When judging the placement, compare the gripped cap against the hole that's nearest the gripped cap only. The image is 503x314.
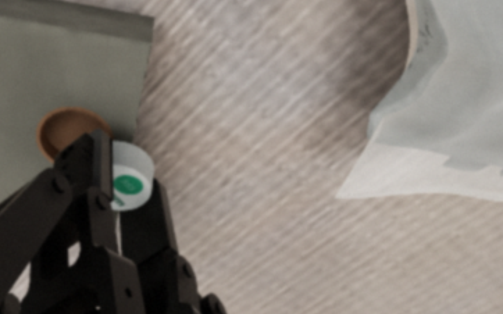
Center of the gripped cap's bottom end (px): (119,164)
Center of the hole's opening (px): (74,140)
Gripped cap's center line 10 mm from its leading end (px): (115,183)
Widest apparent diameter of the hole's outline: 71 px
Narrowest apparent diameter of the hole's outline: 57 px
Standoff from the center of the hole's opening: 6.9 mm
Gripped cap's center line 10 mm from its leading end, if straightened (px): (116,180)
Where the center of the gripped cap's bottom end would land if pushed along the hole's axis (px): (120,154)
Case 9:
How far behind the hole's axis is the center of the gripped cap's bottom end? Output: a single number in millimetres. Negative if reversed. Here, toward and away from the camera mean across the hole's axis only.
2.2
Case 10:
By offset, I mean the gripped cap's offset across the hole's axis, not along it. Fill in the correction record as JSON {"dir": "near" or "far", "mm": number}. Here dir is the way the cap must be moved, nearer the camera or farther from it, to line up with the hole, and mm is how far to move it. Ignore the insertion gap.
{"dir": "near", "mm": 2.2}
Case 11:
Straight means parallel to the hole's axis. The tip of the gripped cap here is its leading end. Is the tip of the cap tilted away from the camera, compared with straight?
No
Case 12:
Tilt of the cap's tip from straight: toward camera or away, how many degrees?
Toward, 11°
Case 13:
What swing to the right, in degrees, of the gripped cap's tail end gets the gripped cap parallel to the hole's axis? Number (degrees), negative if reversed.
1
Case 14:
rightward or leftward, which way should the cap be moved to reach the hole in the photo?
leftward
